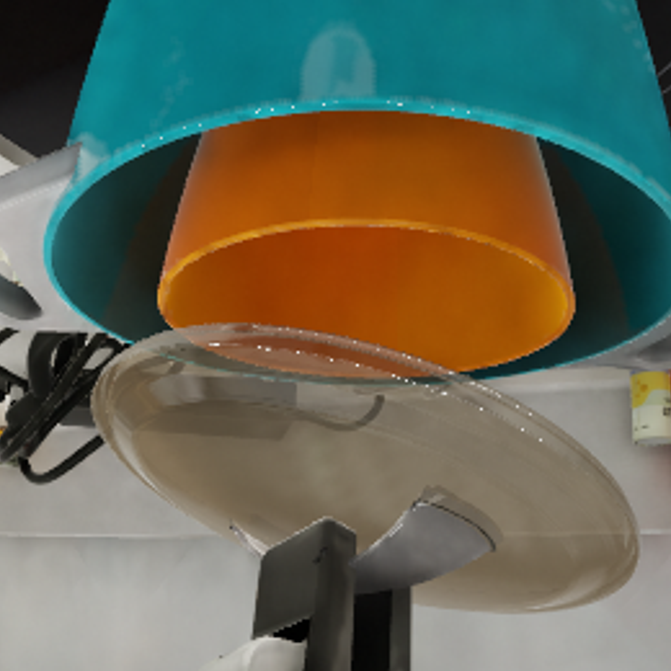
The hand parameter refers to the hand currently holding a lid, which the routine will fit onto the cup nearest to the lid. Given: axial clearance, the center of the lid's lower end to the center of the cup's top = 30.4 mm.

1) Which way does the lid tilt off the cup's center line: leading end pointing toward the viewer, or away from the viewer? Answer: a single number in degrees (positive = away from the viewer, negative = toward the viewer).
15.0
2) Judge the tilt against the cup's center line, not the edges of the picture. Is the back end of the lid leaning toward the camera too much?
Yes
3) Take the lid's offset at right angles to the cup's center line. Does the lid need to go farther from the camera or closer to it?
Closer to the camera, by 18.0 mm.
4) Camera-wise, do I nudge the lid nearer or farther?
nearer
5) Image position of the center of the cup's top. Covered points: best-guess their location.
(365, 320)
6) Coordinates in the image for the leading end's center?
(360, 493)
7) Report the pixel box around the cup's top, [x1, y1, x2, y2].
[156, 222, 575, 378]
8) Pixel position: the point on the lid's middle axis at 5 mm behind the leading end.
(353, 515)
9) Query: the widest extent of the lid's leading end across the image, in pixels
551
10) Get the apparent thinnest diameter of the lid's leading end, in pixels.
223
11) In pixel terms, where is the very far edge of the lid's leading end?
(344, 566)
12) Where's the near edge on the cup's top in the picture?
(368, 221)
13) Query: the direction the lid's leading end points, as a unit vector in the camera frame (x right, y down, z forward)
[0.28, -0.88, 0.39]
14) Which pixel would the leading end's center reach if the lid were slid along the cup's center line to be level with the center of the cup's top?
(363, 350)
